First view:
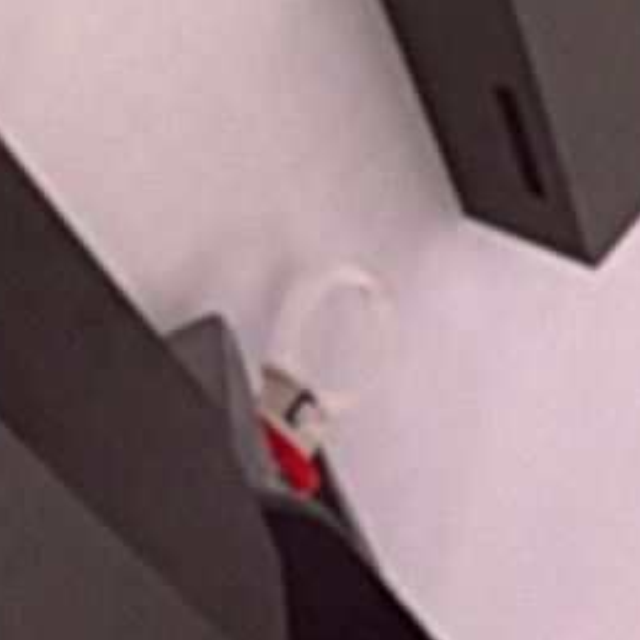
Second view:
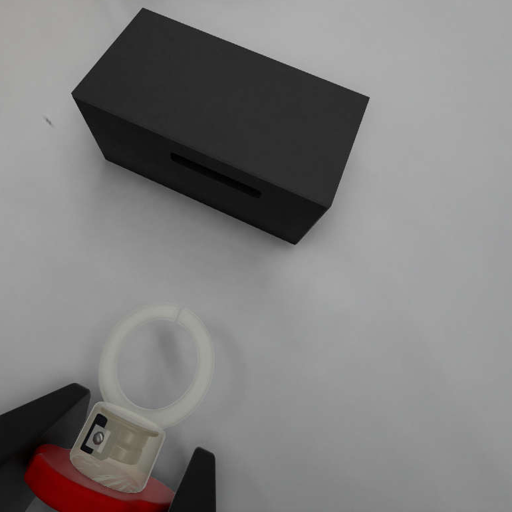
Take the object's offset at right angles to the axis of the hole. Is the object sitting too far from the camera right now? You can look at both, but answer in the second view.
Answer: Yes
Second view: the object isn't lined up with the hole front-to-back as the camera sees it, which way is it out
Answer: back, away from the camera
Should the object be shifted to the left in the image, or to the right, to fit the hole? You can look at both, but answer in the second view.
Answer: It should be shifted to the left.
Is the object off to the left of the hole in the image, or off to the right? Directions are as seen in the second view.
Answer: It's off to the right.
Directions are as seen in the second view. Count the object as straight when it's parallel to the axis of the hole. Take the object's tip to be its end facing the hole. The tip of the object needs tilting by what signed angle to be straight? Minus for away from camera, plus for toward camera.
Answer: +5°
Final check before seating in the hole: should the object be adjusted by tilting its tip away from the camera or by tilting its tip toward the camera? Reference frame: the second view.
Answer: It should be adjusted by tilting its tip 5° toward the camera.
